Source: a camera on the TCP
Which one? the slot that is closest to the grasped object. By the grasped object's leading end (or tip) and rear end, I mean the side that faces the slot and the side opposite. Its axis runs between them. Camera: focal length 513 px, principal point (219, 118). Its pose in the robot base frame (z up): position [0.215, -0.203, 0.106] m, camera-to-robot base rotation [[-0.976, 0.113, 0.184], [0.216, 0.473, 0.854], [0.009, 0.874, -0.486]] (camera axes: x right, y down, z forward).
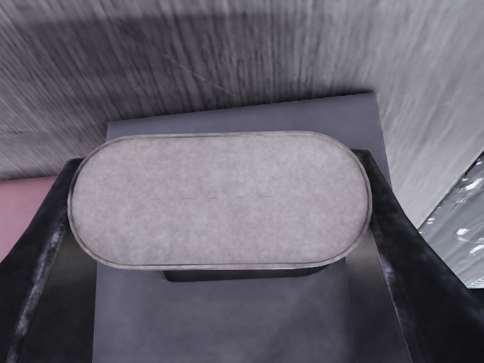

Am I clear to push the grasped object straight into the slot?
No. Tilt the grasped object's rear end 9° left and 12° up in the image, pivoting on its leading end. Shift the grasped object 3 mm up in the image. Then guide it straight in.
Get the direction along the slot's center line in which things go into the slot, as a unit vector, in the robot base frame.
[0.00, 1.00, 0.00]
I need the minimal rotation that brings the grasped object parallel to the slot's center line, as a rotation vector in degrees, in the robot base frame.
[12, 0, 9]
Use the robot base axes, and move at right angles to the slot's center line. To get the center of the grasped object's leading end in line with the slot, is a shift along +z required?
no
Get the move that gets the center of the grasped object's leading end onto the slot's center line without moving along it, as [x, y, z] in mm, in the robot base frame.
[0.6, 0.0, -2.7]
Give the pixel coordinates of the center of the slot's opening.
(237, 230)
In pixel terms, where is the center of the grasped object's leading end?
(225, 216)
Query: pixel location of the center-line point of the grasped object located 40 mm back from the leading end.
(217, 199)
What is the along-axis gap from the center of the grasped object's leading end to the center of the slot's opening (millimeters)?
24 mm
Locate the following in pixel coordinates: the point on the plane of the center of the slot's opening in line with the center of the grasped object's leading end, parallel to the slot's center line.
(239, 237)
